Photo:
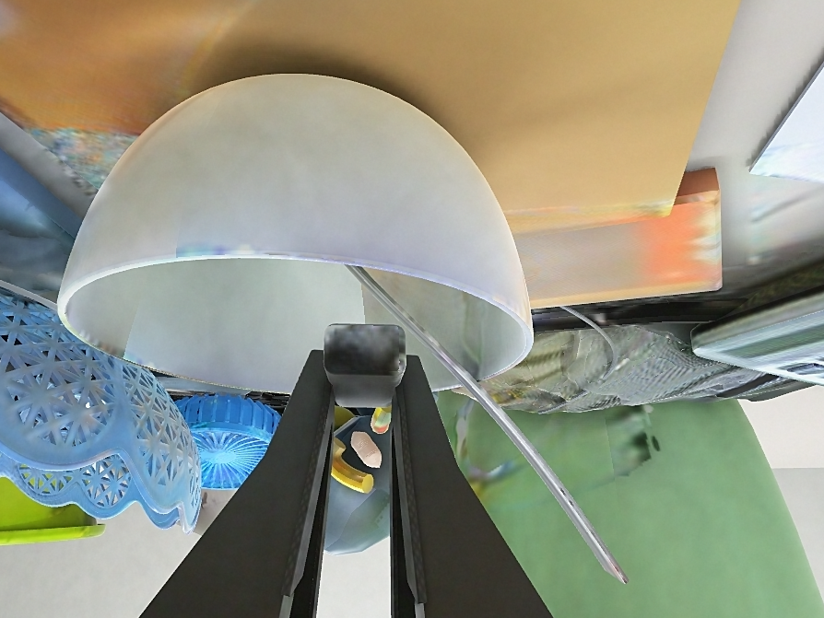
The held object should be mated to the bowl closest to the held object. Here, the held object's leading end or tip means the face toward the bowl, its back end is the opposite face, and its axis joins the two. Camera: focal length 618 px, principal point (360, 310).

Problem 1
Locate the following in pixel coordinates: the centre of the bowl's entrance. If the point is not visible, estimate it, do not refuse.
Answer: (304, 349)
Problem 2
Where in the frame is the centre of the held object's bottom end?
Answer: (364, 351)
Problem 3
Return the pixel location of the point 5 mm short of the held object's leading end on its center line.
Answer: (363, 375)
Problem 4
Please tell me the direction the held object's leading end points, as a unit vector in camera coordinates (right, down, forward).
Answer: [0.02, -0.96, 0.27]
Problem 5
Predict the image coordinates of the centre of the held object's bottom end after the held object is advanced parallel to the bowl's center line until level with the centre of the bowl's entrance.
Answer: (364, 333)
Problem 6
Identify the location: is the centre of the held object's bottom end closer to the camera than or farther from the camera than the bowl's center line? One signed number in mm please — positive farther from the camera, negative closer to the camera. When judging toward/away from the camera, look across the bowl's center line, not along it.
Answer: -15.0
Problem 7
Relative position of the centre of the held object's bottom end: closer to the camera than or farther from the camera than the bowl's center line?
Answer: Closer
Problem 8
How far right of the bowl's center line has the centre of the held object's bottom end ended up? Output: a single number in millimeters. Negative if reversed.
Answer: 13.3
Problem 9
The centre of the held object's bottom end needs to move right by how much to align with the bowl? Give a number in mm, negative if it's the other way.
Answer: -13.3
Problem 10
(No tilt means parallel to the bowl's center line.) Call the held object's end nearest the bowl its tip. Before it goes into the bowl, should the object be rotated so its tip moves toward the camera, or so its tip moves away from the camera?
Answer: It should be rotated so its tip moves away from the camera.
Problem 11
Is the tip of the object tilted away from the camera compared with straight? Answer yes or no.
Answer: no
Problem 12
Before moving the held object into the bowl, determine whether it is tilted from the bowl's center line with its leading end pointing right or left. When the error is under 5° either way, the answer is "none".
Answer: none
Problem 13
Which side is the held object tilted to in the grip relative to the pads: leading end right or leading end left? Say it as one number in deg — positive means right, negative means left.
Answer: -1
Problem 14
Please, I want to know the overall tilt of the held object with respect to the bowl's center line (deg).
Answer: 4°
